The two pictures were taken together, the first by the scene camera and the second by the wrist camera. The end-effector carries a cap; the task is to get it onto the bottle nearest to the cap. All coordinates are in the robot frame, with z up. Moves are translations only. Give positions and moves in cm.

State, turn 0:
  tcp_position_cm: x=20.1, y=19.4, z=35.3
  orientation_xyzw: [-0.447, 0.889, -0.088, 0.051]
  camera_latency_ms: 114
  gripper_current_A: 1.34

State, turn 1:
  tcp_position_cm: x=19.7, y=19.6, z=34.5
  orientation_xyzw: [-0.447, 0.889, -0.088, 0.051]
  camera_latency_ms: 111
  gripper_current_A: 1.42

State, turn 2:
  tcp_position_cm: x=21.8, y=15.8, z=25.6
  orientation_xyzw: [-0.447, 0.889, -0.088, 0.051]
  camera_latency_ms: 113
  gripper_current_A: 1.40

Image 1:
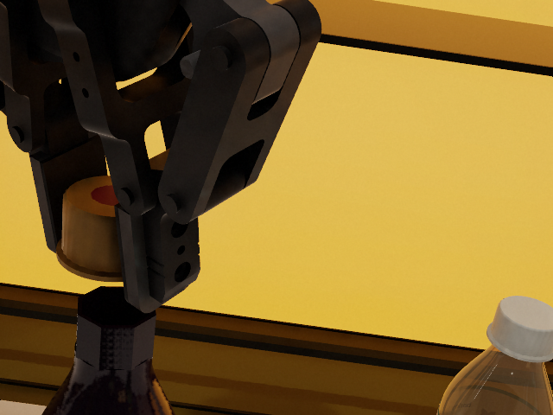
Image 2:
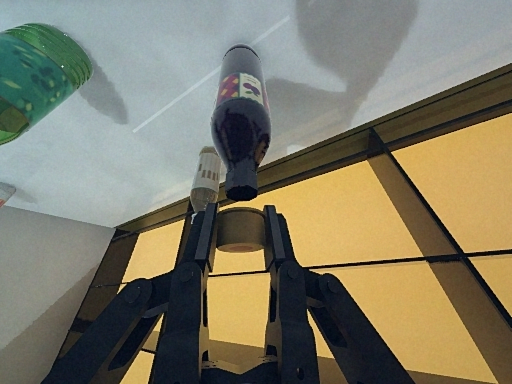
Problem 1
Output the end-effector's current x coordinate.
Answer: 21.8 cm
